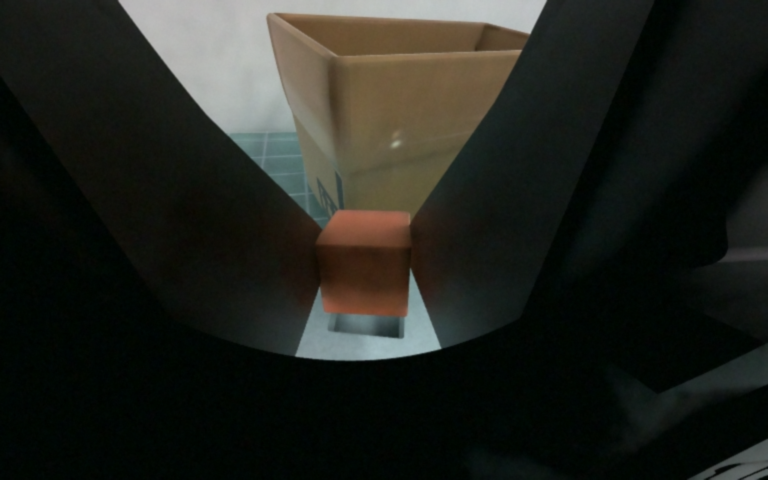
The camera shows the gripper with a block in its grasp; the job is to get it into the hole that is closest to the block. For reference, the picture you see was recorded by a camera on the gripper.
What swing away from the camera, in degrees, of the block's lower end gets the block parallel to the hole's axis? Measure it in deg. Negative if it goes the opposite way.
21
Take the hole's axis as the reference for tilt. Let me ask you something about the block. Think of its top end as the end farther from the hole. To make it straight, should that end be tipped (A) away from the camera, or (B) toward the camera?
B
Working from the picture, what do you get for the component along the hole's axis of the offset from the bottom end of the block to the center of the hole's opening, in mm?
12.6
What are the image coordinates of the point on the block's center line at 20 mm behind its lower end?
(368, 253)
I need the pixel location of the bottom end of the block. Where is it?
(370, 288)
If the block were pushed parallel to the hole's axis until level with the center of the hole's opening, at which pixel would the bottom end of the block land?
(369, 299)
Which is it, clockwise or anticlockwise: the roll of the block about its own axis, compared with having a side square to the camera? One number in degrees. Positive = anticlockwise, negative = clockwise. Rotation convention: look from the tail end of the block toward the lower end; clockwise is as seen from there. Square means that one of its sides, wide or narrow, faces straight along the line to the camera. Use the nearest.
-9
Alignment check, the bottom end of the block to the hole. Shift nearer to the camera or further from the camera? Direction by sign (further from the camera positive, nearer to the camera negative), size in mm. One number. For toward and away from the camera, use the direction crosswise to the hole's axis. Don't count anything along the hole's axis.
0.2
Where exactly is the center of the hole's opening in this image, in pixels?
(370, 299)
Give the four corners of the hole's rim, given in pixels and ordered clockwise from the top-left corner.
(341, 266), (405, 273), (404, 339), (326, 331)
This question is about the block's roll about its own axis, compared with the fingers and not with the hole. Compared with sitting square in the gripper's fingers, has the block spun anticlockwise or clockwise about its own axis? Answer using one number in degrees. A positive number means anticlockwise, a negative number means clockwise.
-8
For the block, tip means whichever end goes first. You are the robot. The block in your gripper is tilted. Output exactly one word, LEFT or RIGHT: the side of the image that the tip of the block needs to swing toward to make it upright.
LEFT
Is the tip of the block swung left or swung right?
It's swung right.
